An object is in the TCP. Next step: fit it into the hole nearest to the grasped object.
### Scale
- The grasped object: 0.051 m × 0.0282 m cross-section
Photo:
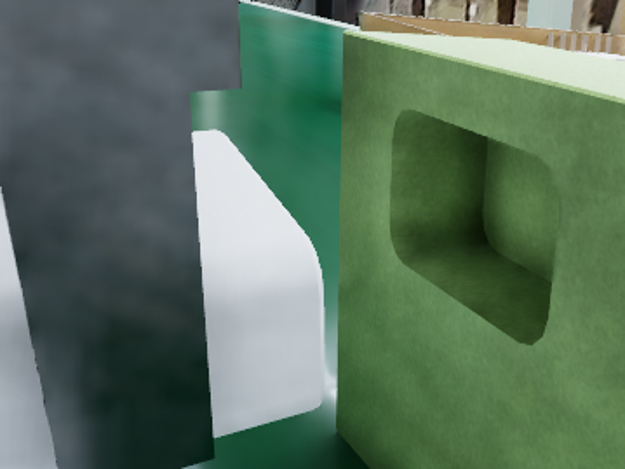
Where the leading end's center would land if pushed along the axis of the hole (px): (427,241)
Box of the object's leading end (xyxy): [218, 133, 327, 406]
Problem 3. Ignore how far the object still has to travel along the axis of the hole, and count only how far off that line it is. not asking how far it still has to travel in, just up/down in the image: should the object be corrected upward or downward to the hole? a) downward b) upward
b
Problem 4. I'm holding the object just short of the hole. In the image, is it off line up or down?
down
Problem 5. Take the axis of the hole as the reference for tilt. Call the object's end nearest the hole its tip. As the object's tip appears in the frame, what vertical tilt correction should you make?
Tip tilted down
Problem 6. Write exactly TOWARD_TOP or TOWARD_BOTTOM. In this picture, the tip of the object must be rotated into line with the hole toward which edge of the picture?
TOWARD_BOTTOM
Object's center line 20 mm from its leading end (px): (125,283)
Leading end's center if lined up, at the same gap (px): (291,232)
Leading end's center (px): (267,258)
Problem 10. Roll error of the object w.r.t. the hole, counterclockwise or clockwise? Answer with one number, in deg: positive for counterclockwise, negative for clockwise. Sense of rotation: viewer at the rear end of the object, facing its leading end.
-9.2
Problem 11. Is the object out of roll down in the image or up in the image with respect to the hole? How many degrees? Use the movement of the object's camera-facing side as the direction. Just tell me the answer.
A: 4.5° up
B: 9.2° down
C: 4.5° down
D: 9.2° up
B
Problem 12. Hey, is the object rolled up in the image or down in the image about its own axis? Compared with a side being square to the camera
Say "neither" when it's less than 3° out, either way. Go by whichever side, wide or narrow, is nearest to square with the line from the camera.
Down
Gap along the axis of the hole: 28 mm
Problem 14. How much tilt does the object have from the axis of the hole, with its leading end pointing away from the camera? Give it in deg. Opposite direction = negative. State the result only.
-2.8
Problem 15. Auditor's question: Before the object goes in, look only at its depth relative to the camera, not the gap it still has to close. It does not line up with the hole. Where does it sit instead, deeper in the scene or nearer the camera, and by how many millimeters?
Deeper in the scene, 13 mm
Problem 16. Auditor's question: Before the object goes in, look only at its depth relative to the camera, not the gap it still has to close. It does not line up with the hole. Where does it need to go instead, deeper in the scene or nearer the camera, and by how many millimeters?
Nearer the camera, 13 mm
